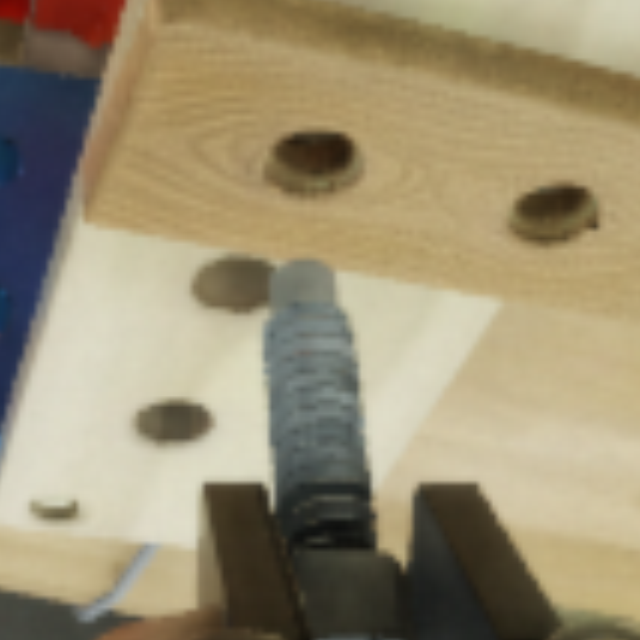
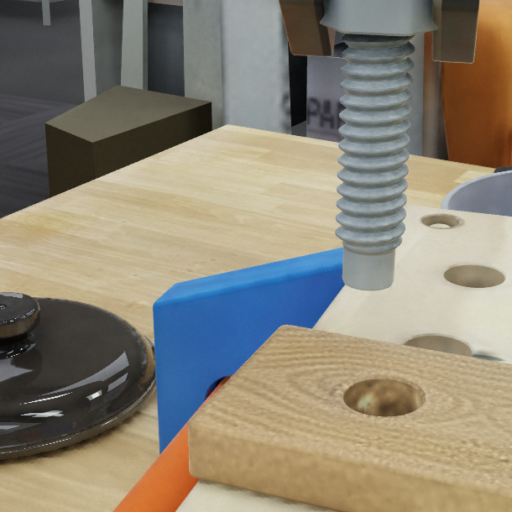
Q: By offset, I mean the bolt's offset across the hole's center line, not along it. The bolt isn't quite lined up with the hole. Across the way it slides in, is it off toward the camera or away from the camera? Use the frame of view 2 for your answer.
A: away
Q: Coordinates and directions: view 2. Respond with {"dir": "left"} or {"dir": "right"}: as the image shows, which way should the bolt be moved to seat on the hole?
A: {"dir": "right"}
